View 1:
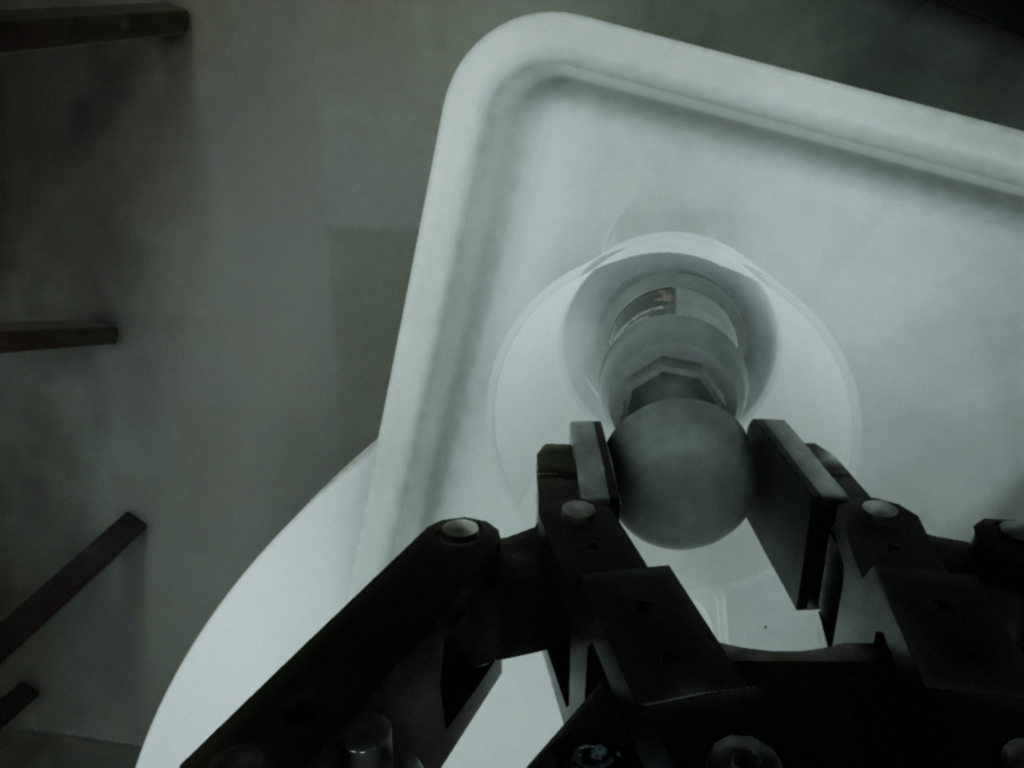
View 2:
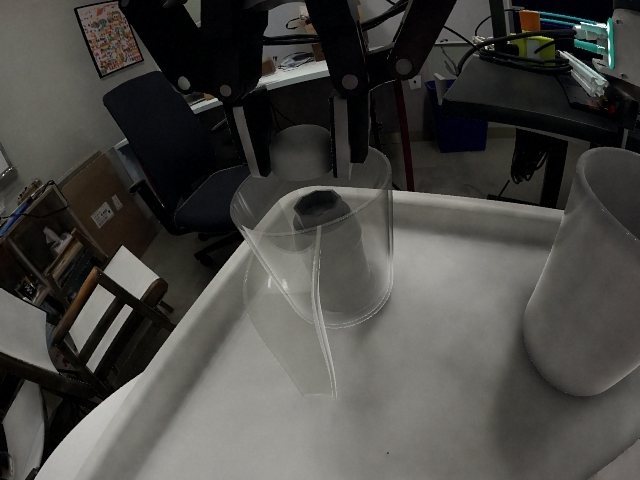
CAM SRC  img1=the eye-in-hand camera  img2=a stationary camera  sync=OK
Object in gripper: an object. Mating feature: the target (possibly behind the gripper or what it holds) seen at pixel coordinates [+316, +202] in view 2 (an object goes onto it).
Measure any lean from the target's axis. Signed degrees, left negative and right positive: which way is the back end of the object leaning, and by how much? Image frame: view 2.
+6.9°
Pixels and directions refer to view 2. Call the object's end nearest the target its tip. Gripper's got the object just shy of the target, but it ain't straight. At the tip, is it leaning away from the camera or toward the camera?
Away
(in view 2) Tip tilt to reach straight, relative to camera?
10.5° toward the camera.
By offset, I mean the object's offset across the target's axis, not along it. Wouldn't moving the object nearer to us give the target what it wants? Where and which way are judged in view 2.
No
